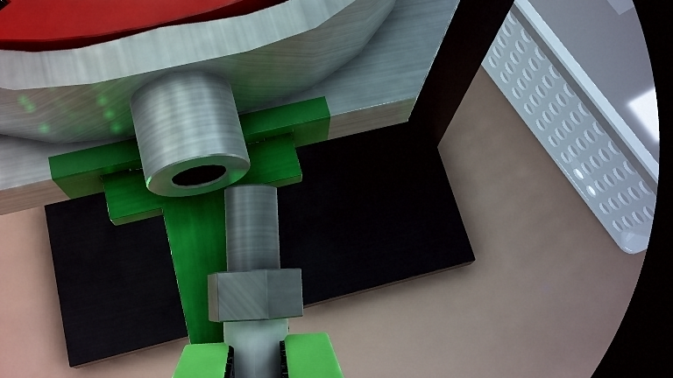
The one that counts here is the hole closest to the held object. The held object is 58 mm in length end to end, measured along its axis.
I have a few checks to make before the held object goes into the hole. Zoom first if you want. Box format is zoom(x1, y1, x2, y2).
zoom(40, 38, 380, 378)
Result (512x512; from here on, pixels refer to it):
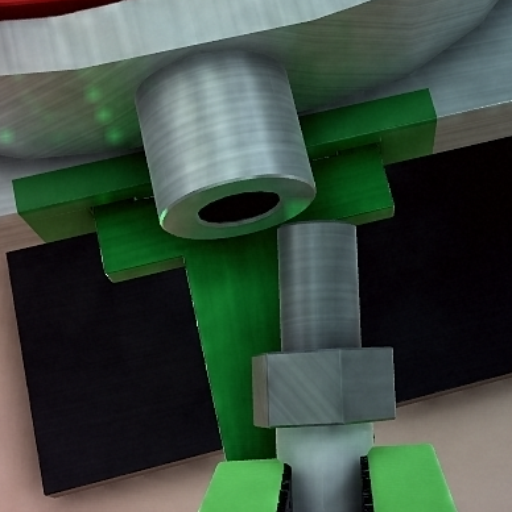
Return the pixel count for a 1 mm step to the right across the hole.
8.0
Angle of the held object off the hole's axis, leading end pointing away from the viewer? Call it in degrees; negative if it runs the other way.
-9.9
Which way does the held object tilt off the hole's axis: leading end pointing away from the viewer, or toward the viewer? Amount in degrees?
9.9° toward
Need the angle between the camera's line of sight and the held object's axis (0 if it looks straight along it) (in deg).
82.0
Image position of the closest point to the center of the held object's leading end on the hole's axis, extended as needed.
x=246, y=240
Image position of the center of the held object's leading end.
x=316, y=225
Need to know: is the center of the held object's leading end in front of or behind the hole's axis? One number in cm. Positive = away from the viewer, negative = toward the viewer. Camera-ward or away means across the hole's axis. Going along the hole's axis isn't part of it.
0.06
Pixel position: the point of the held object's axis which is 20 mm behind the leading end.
x=322, y=382
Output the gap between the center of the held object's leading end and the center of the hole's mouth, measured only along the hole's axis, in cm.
0.43
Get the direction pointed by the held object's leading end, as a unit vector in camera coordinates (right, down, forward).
[-0.05, -0.99, 0.13]
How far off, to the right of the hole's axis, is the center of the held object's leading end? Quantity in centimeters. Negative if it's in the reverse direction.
0.90
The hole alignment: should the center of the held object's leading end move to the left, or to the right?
Left
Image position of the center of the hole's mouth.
x=239, y=208
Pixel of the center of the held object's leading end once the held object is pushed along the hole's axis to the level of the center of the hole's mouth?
x=308, y=194
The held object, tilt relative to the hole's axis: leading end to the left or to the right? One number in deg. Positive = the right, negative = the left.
11.3
